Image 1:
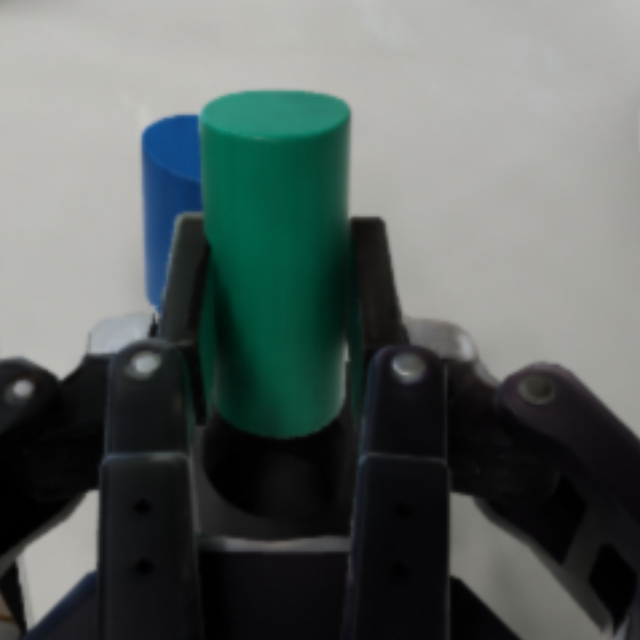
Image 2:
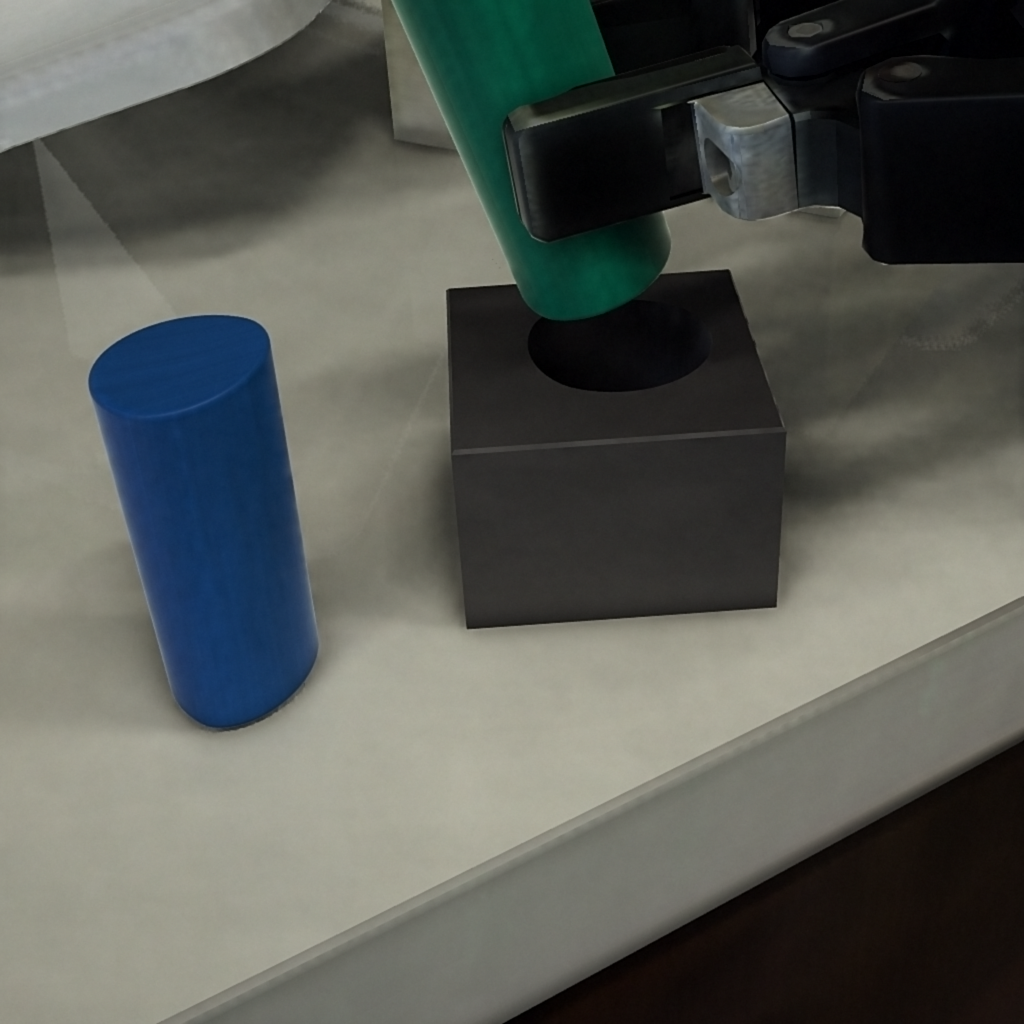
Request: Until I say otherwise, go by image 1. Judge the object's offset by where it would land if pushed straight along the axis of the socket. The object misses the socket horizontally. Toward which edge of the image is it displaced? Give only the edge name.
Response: left

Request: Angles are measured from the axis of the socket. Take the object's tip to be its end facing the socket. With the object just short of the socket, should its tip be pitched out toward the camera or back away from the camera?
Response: Back away from the camera

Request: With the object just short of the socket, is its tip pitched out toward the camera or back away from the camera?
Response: Out toward the camera

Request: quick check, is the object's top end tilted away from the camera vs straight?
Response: yes

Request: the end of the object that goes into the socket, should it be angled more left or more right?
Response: left

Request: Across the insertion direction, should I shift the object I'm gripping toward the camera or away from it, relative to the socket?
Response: I should shift it toward the camera.
